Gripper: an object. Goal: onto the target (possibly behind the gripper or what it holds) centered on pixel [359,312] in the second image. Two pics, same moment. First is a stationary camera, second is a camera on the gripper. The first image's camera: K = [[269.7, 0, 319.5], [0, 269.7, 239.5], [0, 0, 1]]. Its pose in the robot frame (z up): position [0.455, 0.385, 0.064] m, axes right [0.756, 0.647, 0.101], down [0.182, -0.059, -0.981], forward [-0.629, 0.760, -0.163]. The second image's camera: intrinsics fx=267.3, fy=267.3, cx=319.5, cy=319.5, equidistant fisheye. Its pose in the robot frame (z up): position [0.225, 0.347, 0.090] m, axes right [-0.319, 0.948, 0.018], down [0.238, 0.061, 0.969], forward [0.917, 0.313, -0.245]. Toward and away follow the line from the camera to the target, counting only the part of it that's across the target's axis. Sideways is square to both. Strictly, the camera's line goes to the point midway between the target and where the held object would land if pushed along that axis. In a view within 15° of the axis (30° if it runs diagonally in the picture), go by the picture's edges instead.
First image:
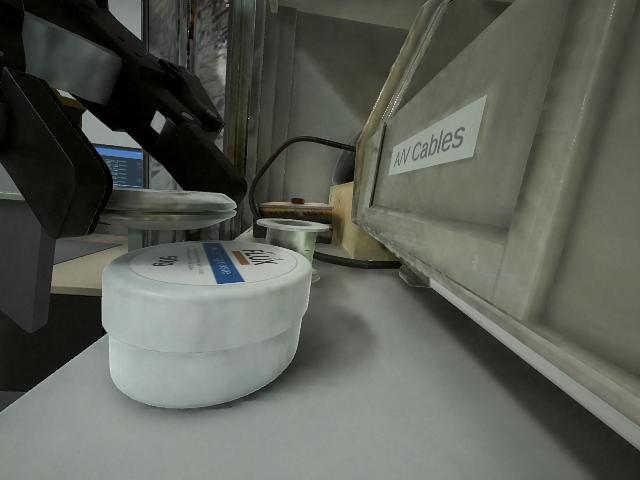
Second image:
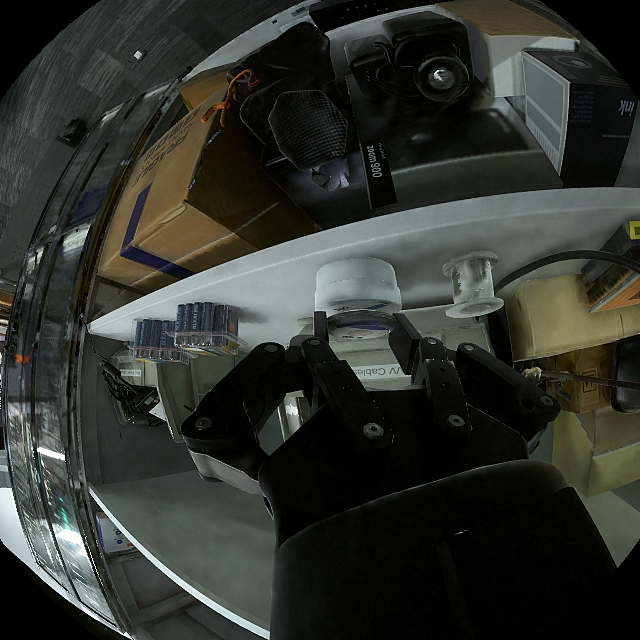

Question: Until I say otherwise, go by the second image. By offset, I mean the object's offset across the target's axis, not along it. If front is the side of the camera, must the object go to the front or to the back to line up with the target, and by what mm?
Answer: To the back, 21 mm.
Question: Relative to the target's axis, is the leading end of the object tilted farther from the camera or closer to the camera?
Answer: Farther
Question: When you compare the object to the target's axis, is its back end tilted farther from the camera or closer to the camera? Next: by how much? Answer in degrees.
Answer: 2° closer
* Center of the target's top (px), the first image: (223, 256)
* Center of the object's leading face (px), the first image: (166, 224)
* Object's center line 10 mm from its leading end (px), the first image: (165, 192)
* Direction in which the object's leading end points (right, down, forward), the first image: [-0.06, 0.98, 0.17]
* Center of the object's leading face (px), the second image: (359, 315)
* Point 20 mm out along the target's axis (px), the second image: (361, 341)
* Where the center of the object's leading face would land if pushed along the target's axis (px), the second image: (358, 303)
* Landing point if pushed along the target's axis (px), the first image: (166, 247)
